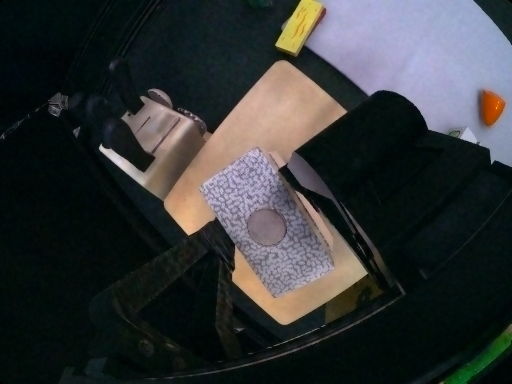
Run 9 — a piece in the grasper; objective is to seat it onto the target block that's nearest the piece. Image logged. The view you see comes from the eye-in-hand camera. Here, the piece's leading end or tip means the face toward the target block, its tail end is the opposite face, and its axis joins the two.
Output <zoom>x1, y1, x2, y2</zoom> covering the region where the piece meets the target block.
<zoom>150, 60, 390, 300</zoom>
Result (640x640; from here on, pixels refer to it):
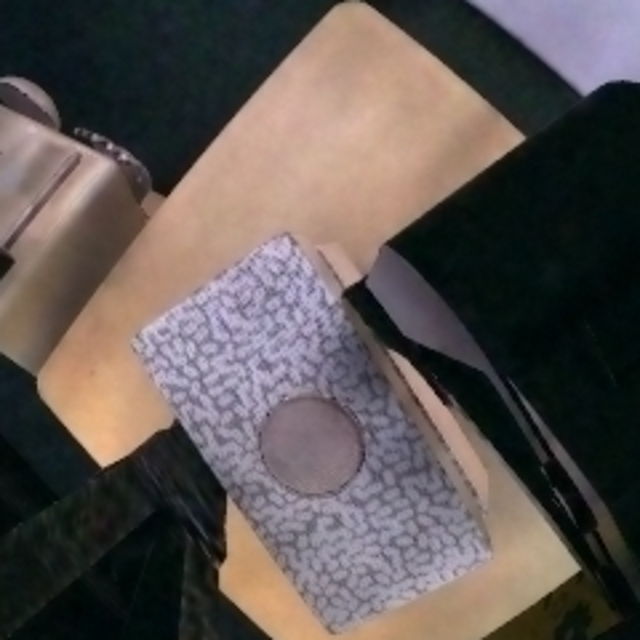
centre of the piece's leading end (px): [326, 422]
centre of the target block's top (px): [338, 426]
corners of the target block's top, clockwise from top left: [185, 335], [315, 239], [495, 517], [355, 584]
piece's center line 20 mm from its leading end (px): [312, 452]
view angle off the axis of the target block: 22°
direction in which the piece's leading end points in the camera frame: [0.19, -0.15, 0.97]
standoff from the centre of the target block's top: 5.4 mm
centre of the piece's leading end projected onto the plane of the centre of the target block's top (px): [331, 414]
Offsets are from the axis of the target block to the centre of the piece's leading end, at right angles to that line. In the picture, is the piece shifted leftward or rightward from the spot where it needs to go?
It's shifted leftward.
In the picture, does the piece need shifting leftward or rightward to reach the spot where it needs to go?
It needs shifting rightward.
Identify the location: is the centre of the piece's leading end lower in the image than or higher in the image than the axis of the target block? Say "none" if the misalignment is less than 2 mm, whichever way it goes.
higher
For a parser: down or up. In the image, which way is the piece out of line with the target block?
up
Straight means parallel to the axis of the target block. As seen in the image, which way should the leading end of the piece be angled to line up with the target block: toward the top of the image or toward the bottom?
top
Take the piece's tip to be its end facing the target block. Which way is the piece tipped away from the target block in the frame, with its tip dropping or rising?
dropping
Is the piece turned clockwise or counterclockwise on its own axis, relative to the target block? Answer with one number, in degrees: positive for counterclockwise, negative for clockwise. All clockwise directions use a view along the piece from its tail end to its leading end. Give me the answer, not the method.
-1
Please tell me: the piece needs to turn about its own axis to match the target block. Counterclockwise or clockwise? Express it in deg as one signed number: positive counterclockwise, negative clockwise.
1
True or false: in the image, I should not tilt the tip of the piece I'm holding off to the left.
True
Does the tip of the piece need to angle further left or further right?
Further right
